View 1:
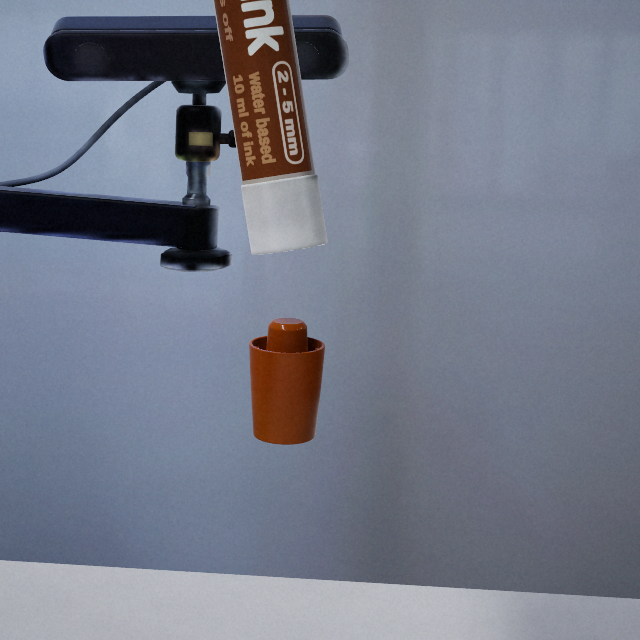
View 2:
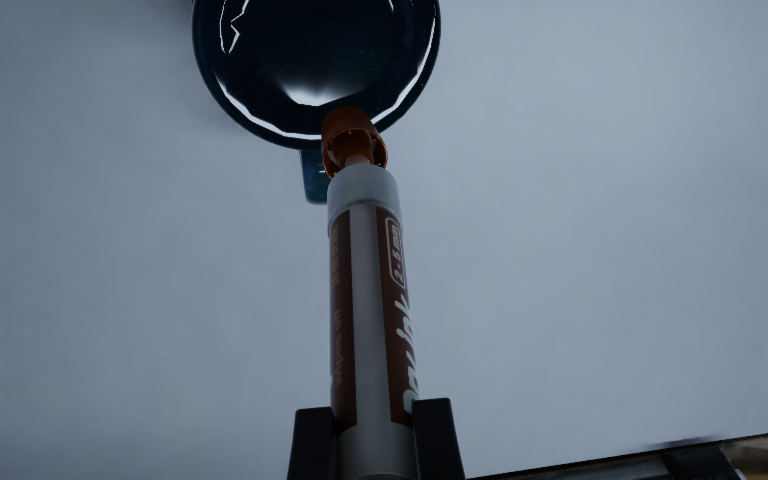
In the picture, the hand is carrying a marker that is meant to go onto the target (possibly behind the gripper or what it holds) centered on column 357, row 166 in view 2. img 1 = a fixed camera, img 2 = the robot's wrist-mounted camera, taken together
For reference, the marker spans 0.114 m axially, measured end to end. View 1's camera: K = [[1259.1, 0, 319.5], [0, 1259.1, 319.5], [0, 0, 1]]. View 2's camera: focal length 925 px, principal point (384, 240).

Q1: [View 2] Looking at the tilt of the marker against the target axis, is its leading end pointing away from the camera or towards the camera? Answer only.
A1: towards
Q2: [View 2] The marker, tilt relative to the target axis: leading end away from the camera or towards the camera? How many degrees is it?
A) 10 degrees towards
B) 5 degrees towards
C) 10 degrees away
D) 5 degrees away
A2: A
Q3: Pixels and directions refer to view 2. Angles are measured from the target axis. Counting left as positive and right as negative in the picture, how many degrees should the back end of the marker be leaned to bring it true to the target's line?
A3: -7°
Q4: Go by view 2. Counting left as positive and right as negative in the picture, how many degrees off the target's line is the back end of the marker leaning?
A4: 7°
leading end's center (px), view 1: (289, 248)
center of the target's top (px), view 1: (287, 320)
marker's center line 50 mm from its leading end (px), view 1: (256, 32)
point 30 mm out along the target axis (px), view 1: (291, 193)
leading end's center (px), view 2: (363, 192)
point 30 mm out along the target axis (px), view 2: (370, 214)
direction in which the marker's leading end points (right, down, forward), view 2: [-0.05, -0.62, 0.78]
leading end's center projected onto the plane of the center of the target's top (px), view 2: (356, 166)
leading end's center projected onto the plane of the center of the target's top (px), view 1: (287, 320)
